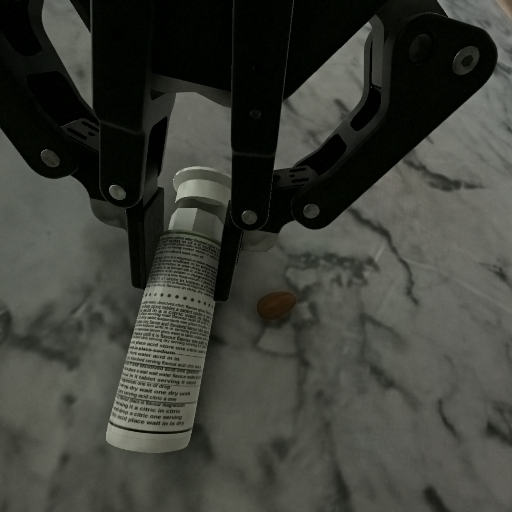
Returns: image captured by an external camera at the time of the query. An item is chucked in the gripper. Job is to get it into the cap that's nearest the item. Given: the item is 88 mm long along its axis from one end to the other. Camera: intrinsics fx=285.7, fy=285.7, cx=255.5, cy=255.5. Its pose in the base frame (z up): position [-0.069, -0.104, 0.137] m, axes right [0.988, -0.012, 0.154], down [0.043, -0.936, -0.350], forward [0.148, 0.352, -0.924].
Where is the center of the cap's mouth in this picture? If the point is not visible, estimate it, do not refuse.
(205, 212)

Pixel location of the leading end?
(197, 220)

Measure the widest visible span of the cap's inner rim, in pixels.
54 px

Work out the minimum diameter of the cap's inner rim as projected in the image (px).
24 px

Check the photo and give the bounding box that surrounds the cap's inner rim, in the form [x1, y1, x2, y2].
[178, 198, 231, 224]

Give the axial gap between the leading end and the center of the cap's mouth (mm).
4.9 mm

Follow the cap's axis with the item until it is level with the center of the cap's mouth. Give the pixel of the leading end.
(199, 211)

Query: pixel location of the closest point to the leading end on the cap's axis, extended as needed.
(203, 222)

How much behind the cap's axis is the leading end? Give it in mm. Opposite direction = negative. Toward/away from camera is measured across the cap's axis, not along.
-0.3

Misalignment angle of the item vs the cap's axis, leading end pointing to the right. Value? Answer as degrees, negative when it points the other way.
0.6

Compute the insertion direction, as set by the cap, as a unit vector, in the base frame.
[0.13, 0.99, 0.04]

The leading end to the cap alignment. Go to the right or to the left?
right

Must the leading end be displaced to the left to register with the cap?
no

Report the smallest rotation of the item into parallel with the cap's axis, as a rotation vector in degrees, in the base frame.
[1, 0, 1]

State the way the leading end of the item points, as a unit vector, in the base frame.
[0.14, 0.99, 0.02]

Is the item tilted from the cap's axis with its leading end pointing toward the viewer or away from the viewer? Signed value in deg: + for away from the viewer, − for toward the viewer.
1.1

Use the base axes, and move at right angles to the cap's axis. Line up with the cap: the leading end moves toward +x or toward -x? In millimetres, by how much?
+x, 2.6 mm

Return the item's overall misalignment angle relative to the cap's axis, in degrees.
1.3°
